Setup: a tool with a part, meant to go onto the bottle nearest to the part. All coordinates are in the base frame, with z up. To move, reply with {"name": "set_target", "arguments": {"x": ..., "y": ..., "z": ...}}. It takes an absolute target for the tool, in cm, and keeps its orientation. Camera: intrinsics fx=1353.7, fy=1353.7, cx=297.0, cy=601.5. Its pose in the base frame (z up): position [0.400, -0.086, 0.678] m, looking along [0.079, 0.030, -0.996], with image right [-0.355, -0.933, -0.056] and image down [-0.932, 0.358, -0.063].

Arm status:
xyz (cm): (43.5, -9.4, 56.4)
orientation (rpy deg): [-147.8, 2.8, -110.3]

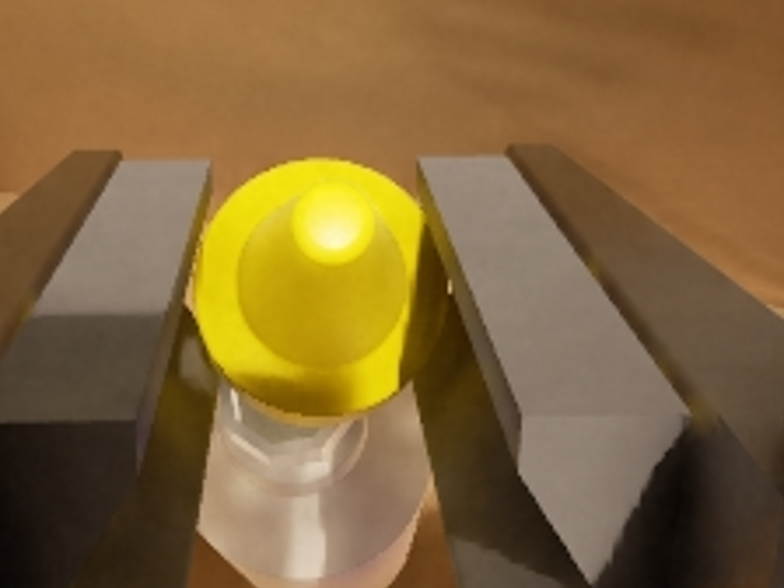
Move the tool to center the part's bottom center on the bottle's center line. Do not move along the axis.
{"name": "set_target", "arguments": {"x": 43.7, "y": -9.0, "z": 56.4}}
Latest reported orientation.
[-147.8, 2.8, -110.3]
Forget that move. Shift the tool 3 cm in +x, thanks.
{"name": "set_target", "arguments": {"x": 46.5, "y": -9.4, "z": 56.4}}
